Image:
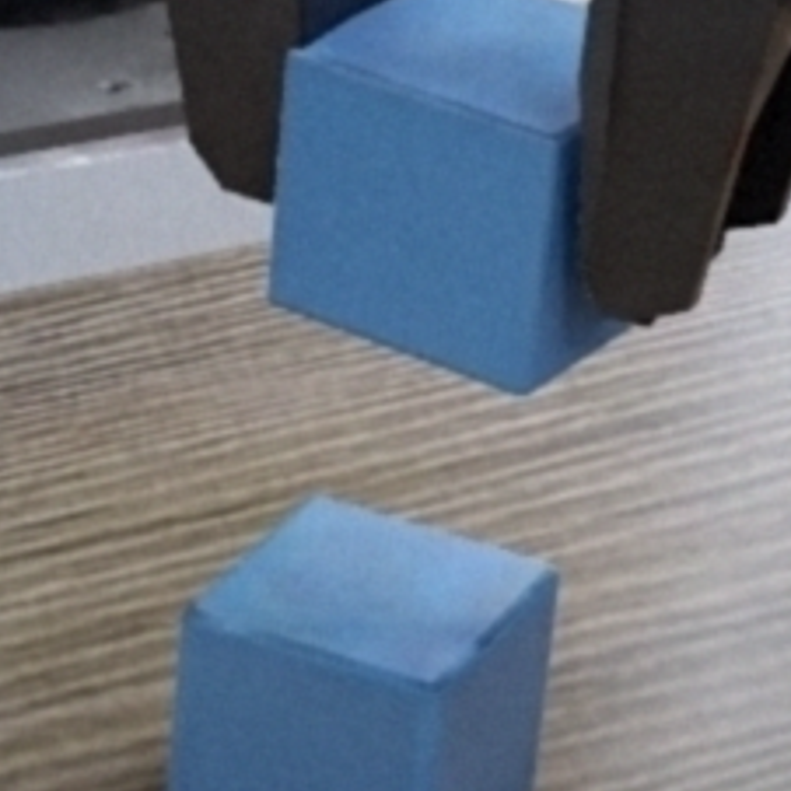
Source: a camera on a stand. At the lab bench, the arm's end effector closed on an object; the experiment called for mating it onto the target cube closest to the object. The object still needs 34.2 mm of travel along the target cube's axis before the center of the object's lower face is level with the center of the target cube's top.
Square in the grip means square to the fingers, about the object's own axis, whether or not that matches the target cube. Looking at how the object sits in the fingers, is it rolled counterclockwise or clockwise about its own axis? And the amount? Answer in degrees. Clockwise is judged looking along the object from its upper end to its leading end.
clockwise, 7°
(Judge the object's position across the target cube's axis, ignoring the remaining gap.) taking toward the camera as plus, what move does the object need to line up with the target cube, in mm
-3 mm
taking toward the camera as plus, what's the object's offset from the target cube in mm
+3 mm
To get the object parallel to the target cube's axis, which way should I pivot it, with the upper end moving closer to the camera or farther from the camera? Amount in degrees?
farther, 1°
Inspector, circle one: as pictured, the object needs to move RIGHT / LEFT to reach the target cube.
Left
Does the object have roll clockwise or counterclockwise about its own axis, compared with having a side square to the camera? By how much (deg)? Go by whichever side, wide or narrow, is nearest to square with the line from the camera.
clockwise, 30°
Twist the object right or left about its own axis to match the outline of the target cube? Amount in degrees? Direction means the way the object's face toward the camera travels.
right, 8°
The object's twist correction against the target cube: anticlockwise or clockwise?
The twist correction is anticlockwise.
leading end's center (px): (475,301)
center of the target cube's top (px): (374,586)
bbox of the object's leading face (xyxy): [261, 206, 684, 405]
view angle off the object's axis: 64°
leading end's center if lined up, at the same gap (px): (405,282)
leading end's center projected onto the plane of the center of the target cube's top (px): (441,606)
